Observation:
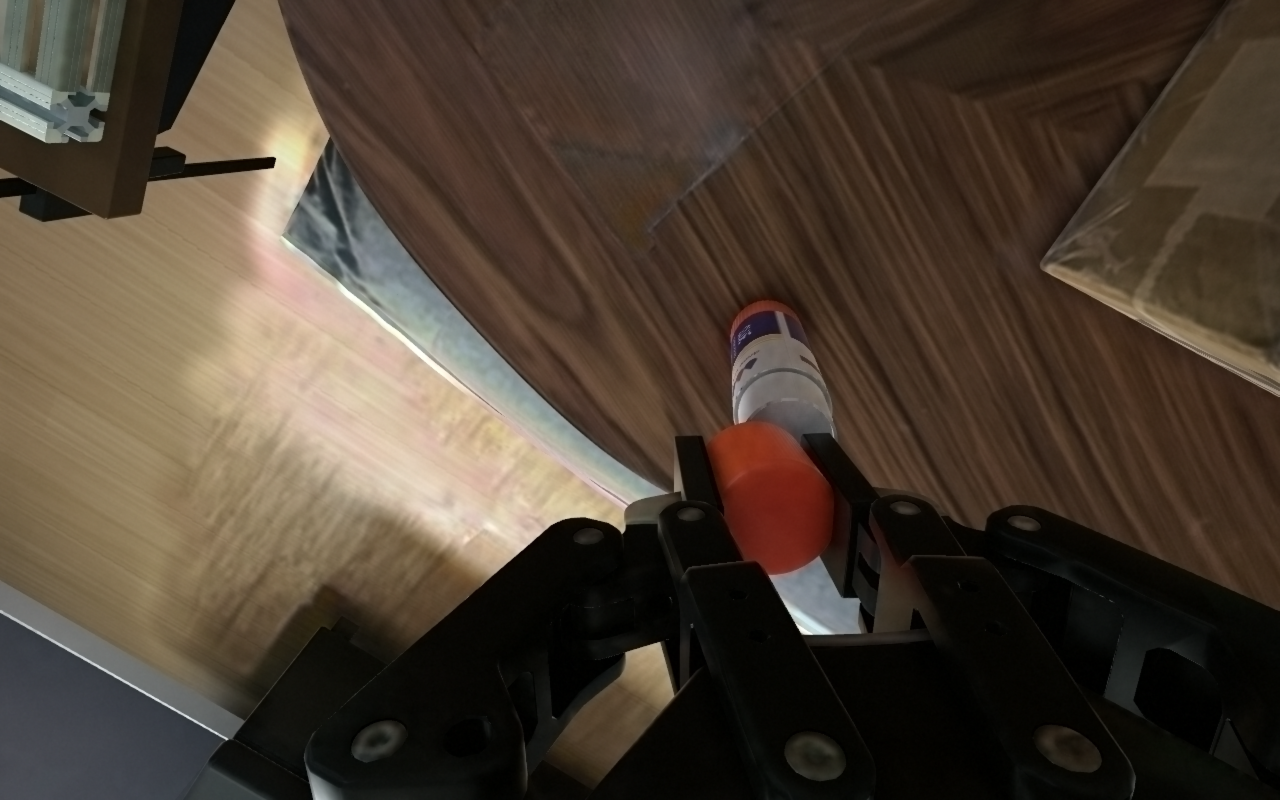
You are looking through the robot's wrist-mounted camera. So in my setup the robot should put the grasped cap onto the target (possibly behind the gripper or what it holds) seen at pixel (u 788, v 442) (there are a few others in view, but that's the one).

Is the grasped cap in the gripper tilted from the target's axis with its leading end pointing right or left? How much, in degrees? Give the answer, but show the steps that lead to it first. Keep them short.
Leading end at (751, 473)
20 mm back along its center line: (770, 509)
If it were straight, that would be at (754, 516)
The difference has a component of 16.6 px right
At about 4.71 px/mm, that's 16.6 / 4.71 = 3.5 mm
Its back end leans asin(3.5 / 20) = 10° that way, so its leading end points left
So: 10° left
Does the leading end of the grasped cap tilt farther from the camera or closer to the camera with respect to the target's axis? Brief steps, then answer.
Leading end at (751, 473)
20 mm back along its center line: (770, 509)
If it were straight, that would be at (754, 516)
The difference has a component of 4.6 px closer to the camera
At about 4.09 px/mm, that's 4.6 / 4.09 = 1.1 mm
Its back end leans asin(1.1 / 20) = 3° that way, so its leading end points farther from the camera
So: farther
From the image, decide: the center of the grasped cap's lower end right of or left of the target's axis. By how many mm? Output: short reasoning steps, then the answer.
Leading end at (751, 473), target at (788, 442)
Gap along the axis ≈ 7.5 mm
Pushed straight on, it lands at (749, 460)
Its miss has a component of 40.7 px left
Scale that way ≈ 4.07 px/mm
Offset = 40.7 / 4.07 = 10.0 mm
So: 10.0 mm left
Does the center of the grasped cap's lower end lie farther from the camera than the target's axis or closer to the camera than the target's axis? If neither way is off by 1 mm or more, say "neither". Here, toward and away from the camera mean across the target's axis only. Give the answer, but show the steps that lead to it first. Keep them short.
Leading end at (751, 473), target at (788, 442)
Gap along the axis ≈ 7.5 mm
Pushed straight on, it lands at (749, 460)
Its miss has a component of 12.8 px farther from the camera
Scale that way ≈ 3.63 px/mm
Offset = 12.8 / 3.63 = 3.5 mm
So: farther
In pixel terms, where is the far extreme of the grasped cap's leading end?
(759, 523)
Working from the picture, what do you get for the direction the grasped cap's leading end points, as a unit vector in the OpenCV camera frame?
[-0.05, -0.28, 0.96]
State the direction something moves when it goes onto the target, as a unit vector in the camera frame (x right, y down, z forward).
[0.11, -0.36, 0.93]
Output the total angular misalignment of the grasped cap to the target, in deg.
11
